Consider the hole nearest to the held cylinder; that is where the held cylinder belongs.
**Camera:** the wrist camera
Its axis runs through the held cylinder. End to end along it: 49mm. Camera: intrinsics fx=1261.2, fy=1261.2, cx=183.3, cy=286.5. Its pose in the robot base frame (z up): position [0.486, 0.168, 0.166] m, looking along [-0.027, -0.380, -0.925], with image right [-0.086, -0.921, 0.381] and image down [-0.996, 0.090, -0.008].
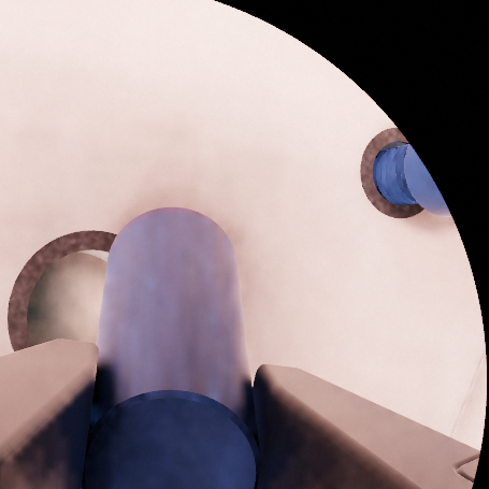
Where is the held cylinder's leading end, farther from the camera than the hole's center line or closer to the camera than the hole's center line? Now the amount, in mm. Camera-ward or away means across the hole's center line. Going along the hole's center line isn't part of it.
8 mm farther

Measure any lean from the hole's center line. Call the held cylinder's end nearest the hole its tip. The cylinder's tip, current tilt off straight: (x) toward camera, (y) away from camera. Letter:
y

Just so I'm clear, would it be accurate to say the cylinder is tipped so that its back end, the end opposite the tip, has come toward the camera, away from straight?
Yes

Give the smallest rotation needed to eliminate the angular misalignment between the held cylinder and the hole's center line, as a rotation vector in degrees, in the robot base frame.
[23, 21, 0]

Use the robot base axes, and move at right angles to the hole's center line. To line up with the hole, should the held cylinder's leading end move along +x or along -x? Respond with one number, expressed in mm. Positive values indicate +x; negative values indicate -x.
-6

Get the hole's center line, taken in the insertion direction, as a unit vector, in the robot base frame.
[0.00, 0.00, -1.00]
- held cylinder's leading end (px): [172, 266]
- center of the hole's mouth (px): [93, 318]
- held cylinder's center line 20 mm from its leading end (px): [172, 334]
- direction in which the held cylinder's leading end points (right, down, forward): [-0.01, -0.38, 0.92]
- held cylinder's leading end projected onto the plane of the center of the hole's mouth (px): [153, 268]
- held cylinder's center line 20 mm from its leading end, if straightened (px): [240, 262]
